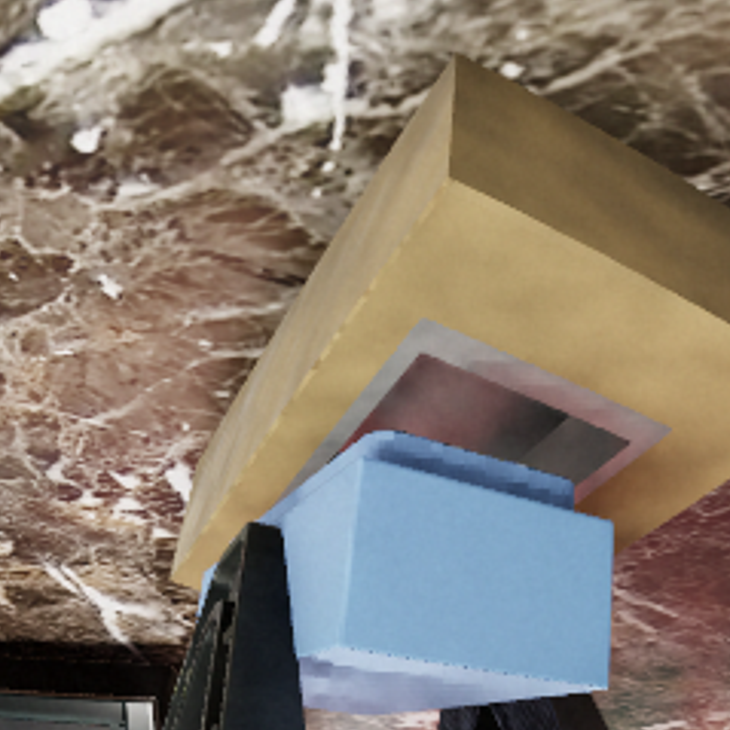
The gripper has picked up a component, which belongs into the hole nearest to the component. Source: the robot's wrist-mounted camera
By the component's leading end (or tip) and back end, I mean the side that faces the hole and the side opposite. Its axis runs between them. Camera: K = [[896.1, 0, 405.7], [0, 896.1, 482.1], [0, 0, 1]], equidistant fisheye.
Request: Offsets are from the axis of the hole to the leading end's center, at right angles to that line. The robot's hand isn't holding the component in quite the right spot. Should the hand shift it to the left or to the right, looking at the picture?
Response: It should shift it to the right.

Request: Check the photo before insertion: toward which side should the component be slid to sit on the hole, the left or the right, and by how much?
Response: The right, 6 mm

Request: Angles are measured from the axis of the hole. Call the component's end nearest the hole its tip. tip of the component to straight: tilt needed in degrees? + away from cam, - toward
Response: +13.8°

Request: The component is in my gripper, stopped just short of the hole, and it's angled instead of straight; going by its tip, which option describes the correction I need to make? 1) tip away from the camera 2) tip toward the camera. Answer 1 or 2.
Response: 1

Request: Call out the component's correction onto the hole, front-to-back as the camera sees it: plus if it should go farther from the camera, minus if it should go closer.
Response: +18 mm
